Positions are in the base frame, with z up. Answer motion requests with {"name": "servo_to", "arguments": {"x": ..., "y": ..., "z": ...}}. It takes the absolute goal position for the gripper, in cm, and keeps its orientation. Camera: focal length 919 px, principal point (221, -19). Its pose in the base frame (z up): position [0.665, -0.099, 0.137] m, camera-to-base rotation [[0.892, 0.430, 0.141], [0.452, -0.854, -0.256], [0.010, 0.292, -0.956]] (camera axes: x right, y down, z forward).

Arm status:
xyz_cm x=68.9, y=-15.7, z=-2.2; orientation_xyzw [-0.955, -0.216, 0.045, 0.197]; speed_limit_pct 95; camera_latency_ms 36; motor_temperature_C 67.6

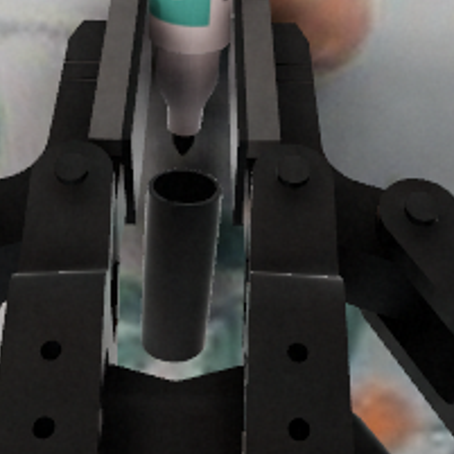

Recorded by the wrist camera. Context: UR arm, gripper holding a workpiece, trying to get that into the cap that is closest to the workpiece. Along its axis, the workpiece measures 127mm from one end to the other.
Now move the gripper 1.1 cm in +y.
{"name": "servo_to", "arguments": {"x": 68.9, "y": -14.6, "z": -2.2}}
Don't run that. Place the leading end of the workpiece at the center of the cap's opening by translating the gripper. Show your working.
Now at x=68.9, y=-15.7, z=-2.2
Move by x=0.3, y=-0.5, z=0.2
x: 68.9 + 0.3 = 69.2
y: -15.7 - 0.5 = -16.2
z: -2.2 + 0.2 = -2.0
Answer: {"name": "servo_to", "arguments": {"x": 69.2, "y": -16.2, "z": -2.0}}
